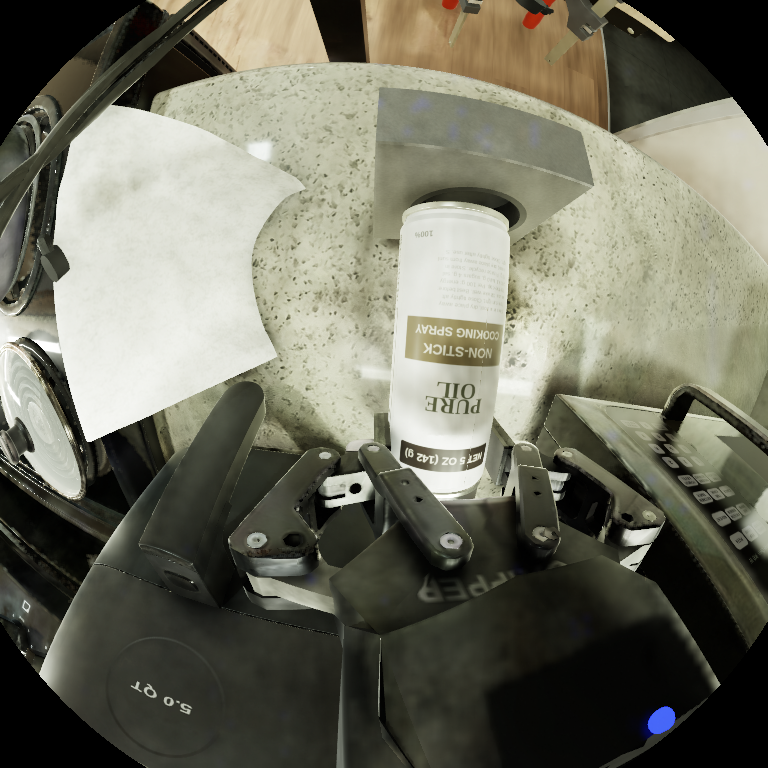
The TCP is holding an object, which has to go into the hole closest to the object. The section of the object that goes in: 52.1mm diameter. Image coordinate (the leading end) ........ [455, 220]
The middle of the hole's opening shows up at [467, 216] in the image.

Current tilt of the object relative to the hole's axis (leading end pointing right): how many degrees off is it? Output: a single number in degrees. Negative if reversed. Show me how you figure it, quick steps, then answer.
Leading end at [455, 220]
50 mm back along its center line: [449, 321]
If it were straight, that would be at [455, 321]
The difference has a component of 5.9 px left
At about 2.15 px/mm, that's 5.9 / 2.15 = 2.7 mm
Its rear end leans asin(2.7 / 50) = 3° that way, so its leading end points right
Answer: 3
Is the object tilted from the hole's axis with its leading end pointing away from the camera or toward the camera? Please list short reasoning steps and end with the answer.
If it were straight, the object would be seen about 65° from end-on
It's seen about 72° from end-on
Its rear end leans 72 - 65 = 7° away from the camera, so its leading end points toward the camera
Answer: Toward
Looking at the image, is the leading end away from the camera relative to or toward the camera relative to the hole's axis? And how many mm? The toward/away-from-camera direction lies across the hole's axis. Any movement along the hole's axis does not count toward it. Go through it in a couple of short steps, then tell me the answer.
Leading end at [455, 220], hole at [467, 216]
Gap along the axis ≈ 5.6 mm
Pushed straight in, it lands at [455, 210]
Its miss has a component of 6.0 px toward the camera
Scale that way ≈ 0.86 px/mm
Offset = 6.0 / 0.86 = 7.0 mm
Answer: Toward, 7.0 mm
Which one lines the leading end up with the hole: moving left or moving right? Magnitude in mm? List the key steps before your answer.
Leading end at [455, 220], hole at [467, 216]
Gap along the axis ≈ 5.6 mm
Pushed straight in, it lands at [455, 210]
Its miss has a component of 12.0 px left
Scale that way ≈ 2.02 px/mm
Offset = 12.0 / 2.02 = 5.9 mm
Answer: Right, 5.9 mm
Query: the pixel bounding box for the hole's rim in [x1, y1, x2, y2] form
[415, 190, 519, 235]
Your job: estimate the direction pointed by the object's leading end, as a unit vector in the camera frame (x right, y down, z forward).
[0.06, -0.97, -0.22]
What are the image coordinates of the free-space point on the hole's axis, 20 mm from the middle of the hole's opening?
[468, 252]
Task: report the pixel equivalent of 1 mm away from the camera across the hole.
0.8
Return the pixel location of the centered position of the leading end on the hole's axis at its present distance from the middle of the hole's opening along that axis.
[468, 225]
